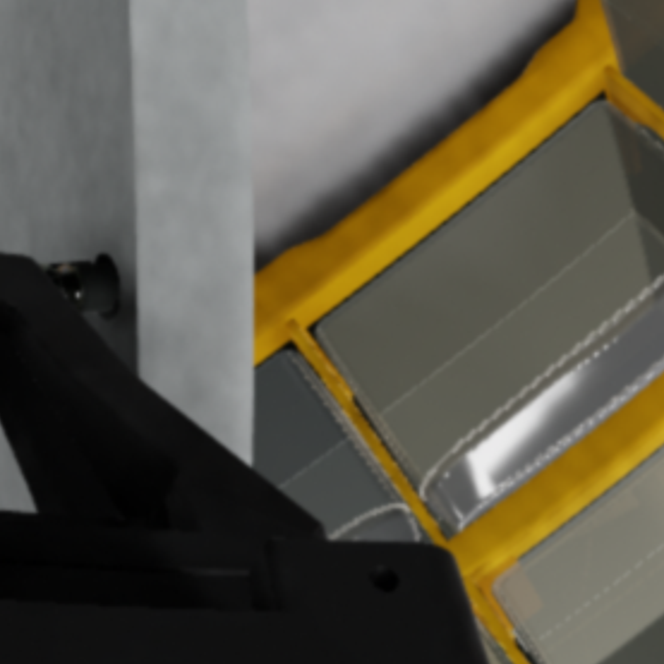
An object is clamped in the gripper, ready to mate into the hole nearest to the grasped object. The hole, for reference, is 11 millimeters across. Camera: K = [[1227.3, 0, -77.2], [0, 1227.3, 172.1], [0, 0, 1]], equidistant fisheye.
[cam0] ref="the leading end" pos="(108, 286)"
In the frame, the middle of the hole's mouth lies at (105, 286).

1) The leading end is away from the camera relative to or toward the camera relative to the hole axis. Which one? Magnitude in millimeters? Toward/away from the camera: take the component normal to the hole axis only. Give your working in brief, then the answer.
Leading end at (108, 286), hole at (105, 286)
Gap along the axis ≈ 0.6 mm
Pushed straight in, it lands at (111, 286)
Its miss has a component of 6.5 px toward the camera
Scale that way ≈ 2.68 px/mm
Offset = 6.5 / 2.68 = 2.4 mm
=> 2.4 mm toward
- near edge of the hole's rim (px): (120, 285)
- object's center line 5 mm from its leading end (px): (80, 289)
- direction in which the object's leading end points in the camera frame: [0.96, -0.06, 0.27]
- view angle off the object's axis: 66°
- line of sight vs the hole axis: 65°
